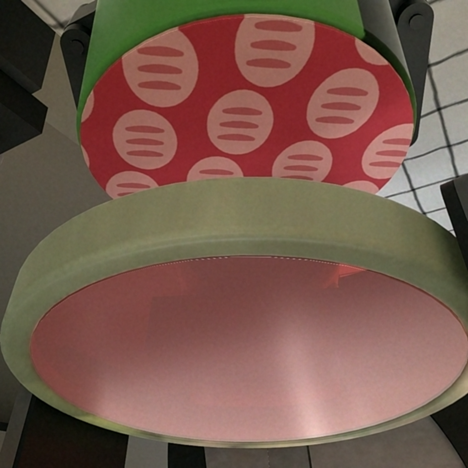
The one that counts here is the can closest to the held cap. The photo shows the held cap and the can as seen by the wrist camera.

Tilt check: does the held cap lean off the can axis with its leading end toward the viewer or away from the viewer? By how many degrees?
Away, 8°
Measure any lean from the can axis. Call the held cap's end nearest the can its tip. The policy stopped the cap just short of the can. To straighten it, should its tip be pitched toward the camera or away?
Its tip should be pitched toward the camera.
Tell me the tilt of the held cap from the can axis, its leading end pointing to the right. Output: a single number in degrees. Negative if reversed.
1
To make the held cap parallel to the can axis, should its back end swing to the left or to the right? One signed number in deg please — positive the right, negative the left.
1
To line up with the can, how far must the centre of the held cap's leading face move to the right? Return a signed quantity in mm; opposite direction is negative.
0.9
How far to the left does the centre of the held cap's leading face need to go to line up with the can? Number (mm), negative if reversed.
-0.9
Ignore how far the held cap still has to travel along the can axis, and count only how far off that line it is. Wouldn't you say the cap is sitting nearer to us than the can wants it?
Yes
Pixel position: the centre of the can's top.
(245, 158)
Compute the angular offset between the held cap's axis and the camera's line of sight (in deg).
62°
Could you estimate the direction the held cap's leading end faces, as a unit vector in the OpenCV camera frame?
[0.01, -0.78, 0.63]
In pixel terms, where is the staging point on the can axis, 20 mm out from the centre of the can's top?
(248, 243)
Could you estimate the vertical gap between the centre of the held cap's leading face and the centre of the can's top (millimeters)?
38.0 mm
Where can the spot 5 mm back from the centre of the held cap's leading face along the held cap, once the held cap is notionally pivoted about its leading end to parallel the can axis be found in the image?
(247, 362)
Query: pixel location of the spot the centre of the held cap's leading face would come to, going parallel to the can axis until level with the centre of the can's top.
(240, 150)
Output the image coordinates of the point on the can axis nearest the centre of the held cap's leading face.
(252, 337)
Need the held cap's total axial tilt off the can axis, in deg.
8°
